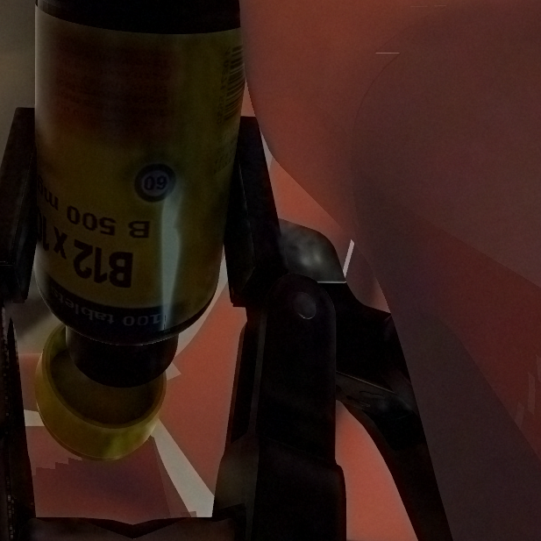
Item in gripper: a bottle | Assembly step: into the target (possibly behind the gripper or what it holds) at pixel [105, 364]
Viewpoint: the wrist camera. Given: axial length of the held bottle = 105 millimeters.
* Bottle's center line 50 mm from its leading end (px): (133, 174)
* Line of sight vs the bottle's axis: 41.9°
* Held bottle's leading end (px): (122, 332)
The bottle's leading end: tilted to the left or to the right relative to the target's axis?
Right
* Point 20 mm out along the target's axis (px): (123, 312)
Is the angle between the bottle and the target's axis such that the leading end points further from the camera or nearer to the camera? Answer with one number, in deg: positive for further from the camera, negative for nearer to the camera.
5.7
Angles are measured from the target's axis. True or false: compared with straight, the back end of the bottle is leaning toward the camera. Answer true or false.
true
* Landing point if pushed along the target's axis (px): (100, 395)
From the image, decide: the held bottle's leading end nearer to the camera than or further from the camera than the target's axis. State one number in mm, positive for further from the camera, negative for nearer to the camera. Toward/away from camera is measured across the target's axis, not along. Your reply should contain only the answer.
-10.0
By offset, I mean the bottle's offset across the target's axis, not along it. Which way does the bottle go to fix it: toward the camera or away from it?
Away from the camera, 10.0 mm.
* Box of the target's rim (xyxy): [49, 316, 159, 423]
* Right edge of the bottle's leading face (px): (177, 347)
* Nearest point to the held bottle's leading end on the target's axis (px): (125, 304)
